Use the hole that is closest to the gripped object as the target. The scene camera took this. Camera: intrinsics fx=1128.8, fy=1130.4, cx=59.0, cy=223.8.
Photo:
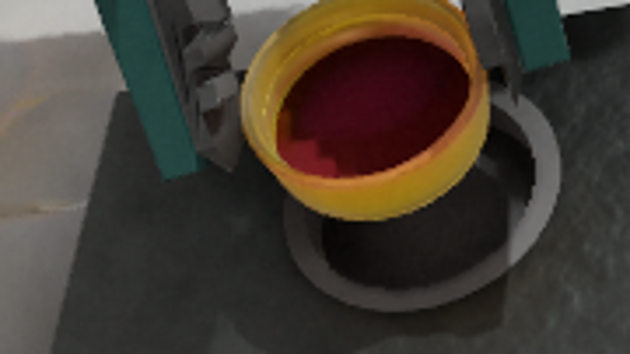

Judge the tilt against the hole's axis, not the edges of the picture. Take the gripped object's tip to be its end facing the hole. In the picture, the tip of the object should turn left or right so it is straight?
right
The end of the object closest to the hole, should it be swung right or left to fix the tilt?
It should be swung right.
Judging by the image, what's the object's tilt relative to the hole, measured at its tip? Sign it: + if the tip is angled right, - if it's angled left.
-5°
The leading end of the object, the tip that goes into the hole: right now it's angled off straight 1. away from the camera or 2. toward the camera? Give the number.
1
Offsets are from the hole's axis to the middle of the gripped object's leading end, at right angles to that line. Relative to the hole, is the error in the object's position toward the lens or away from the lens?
Away from the lens
